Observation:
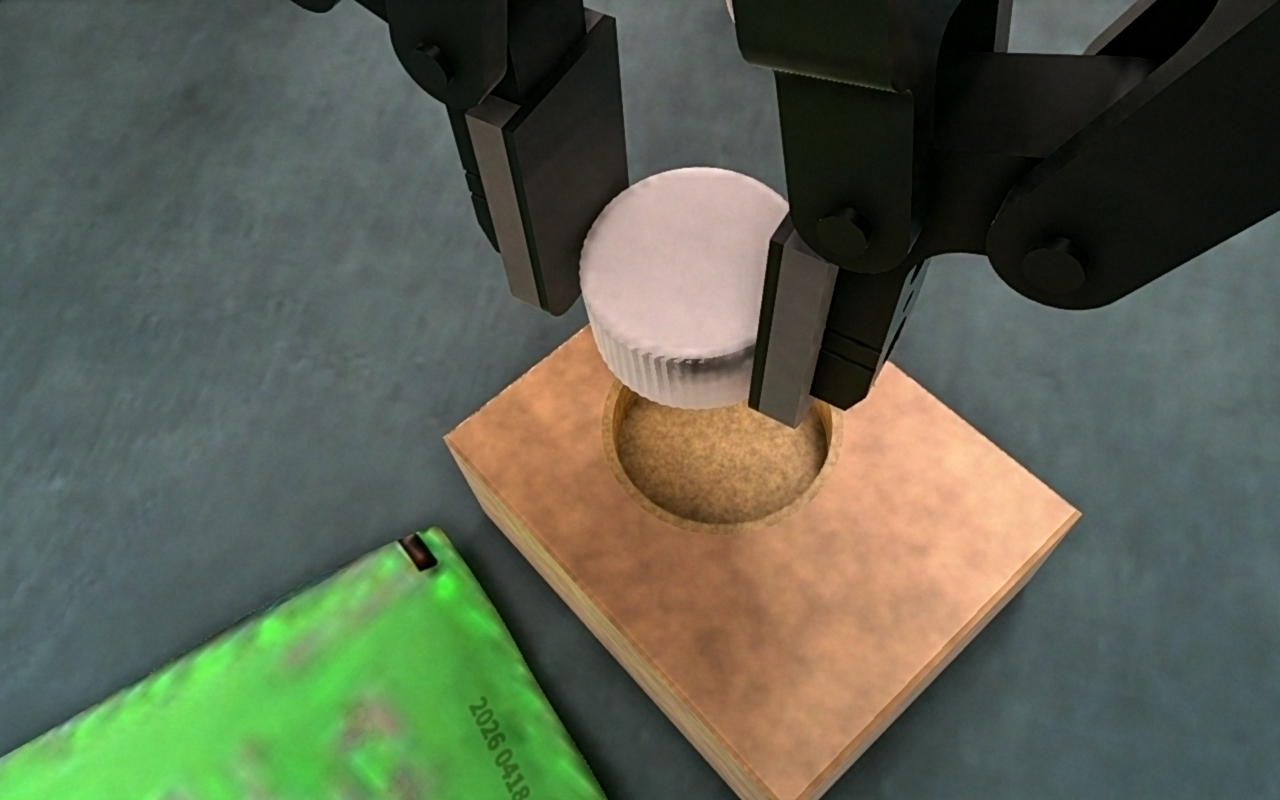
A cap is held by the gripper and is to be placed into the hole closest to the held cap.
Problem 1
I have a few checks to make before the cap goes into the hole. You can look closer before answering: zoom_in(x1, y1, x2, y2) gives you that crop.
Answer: zoom_in(490, 170, 1010, 690)
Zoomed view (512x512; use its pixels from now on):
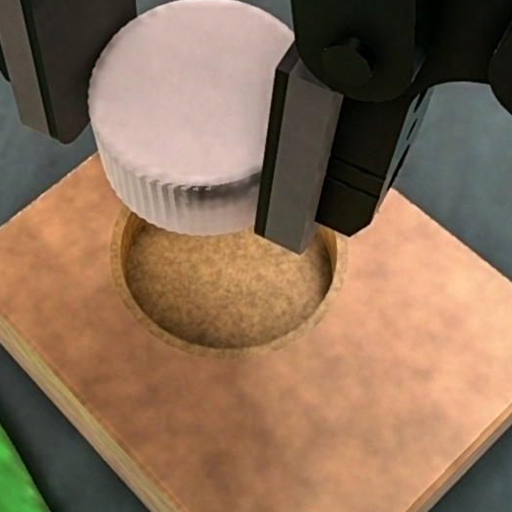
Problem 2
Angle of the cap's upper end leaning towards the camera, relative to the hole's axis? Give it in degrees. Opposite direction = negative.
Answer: 3
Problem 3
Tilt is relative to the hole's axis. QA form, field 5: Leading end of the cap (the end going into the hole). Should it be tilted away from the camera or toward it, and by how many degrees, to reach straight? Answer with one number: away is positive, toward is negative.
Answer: -3°
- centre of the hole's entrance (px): (227, 248)
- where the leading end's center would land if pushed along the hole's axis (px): (210, 229)
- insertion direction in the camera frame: [0.08, 0.49, 0.87]
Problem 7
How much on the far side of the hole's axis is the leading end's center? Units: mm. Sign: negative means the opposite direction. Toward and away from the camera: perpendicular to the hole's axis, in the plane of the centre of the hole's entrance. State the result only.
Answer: 3.8
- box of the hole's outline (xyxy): [121, 157, 337, 348]
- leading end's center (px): (205, 144)
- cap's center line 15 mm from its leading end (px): (201, 89)
